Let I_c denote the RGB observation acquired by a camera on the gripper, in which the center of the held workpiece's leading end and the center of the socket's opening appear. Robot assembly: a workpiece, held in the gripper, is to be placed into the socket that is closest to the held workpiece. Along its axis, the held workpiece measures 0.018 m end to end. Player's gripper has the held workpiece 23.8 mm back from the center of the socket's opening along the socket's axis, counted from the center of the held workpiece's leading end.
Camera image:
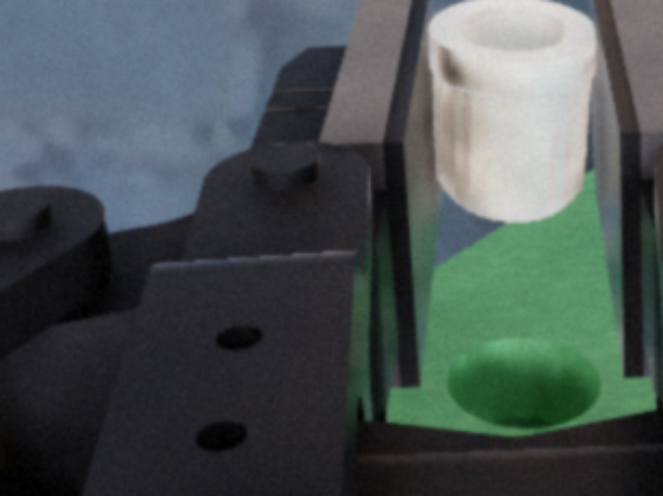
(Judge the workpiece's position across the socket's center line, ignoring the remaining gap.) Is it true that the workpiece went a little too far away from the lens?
No
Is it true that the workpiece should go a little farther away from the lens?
Yes
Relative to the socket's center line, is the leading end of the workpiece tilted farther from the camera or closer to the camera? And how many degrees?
Farther, 0.2 degrees
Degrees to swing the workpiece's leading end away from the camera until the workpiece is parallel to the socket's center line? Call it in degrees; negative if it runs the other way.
-0.2
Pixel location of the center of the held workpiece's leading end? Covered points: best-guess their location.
(510, 193)
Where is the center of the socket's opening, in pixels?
(523, 381)
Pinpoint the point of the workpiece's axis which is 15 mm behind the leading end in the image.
(514, 55)
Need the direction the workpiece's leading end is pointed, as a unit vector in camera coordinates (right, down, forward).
[-0.03, 0.93, 0.38]
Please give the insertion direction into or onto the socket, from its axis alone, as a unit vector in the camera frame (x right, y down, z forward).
[-0.02, 0.93, 0.37]
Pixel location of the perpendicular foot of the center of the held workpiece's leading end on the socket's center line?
(527, 182)
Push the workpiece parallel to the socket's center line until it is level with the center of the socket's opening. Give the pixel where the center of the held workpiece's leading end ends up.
(507, 395)
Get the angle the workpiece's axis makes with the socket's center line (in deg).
0.8 degrees
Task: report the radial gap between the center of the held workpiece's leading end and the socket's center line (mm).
3 mm
